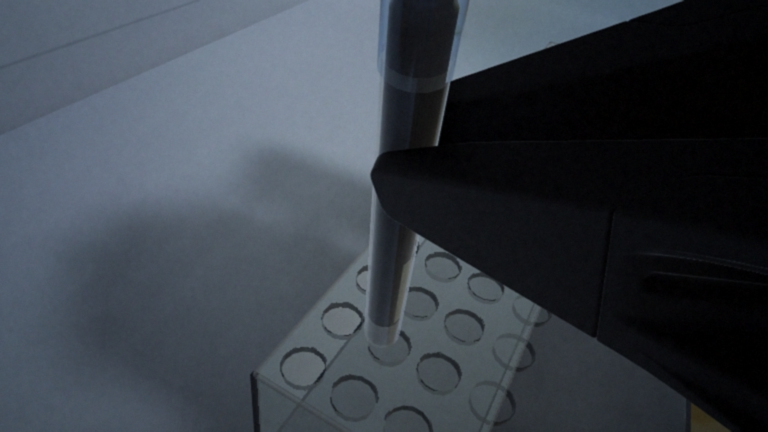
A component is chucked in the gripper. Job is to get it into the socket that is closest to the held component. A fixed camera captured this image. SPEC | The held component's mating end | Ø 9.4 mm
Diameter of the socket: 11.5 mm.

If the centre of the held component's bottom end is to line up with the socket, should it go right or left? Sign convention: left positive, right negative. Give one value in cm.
-0.3
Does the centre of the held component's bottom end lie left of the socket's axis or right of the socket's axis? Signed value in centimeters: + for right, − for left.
-0.3
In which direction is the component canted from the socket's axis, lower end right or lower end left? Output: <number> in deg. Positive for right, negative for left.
1
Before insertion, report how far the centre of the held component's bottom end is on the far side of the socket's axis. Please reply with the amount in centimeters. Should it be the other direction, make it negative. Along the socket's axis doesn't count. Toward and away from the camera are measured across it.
-0.2
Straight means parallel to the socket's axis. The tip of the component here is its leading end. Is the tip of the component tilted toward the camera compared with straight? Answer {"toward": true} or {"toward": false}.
{"toward": false}
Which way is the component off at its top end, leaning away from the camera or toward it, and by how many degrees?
Toward the camera, 13°
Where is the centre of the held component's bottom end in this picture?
(382, 330)
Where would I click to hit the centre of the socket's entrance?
(389, 344)
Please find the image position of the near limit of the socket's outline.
(385, 362)
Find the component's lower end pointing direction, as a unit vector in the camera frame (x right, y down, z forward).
[-0.05, 0.58, 0.81]
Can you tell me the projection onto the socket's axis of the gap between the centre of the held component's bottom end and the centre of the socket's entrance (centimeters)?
0.8 cm
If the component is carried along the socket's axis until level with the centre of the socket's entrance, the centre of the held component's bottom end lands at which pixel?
(378, 347)
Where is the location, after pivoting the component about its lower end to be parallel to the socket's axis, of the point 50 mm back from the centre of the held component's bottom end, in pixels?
(411, 183)
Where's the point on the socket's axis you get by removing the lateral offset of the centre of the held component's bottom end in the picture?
(393, 327)
